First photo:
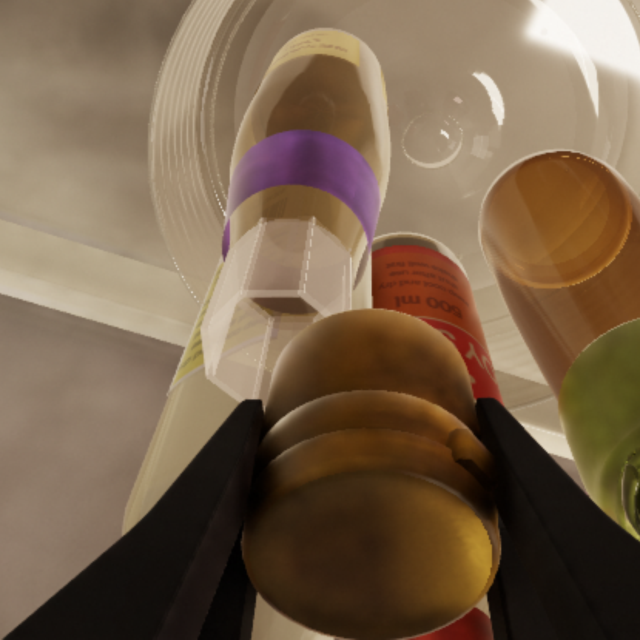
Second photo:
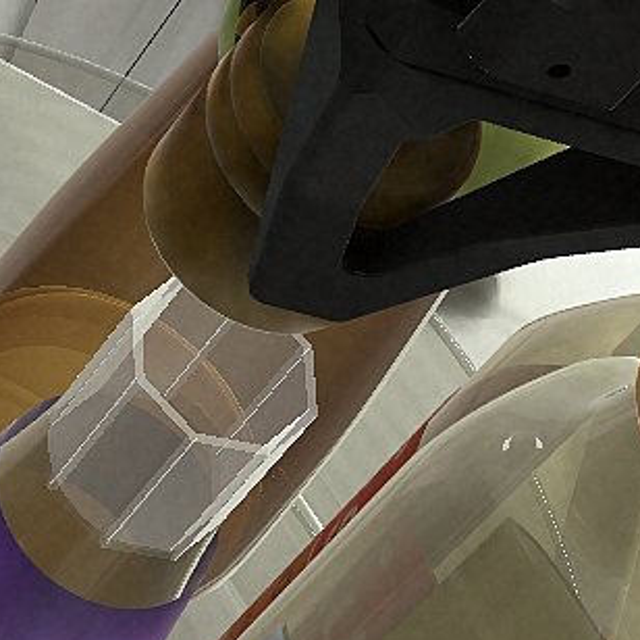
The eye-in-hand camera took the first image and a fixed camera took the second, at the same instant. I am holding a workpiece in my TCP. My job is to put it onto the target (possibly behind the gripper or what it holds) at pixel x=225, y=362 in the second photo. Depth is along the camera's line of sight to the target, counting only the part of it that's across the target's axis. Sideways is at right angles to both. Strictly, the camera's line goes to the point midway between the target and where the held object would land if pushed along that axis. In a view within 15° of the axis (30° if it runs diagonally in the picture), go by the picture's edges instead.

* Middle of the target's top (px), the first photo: (276, 353)
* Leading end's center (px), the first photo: (370, 389)
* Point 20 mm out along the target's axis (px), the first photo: (261, 432)
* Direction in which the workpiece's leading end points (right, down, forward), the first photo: [0.03, -0.41, 0.91]
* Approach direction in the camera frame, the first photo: [0.02, -0.40, 0.92]
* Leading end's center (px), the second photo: (256, 226)
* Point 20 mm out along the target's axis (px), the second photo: (291, 284)
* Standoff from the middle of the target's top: 0.0079 m
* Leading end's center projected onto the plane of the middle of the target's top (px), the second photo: (231, 256)
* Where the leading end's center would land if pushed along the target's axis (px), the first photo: (369, 361)
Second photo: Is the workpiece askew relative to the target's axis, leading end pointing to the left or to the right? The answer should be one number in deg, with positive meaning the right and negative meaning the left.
-1
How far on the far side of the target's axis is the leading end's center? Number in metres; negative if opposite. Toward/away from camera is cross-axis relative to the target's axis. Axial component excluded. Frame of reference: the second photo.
+0.0149
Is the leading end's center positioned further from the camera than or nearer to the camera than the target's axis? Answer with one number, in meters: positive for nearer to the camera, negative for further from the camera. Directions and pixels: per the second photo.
-0.0149
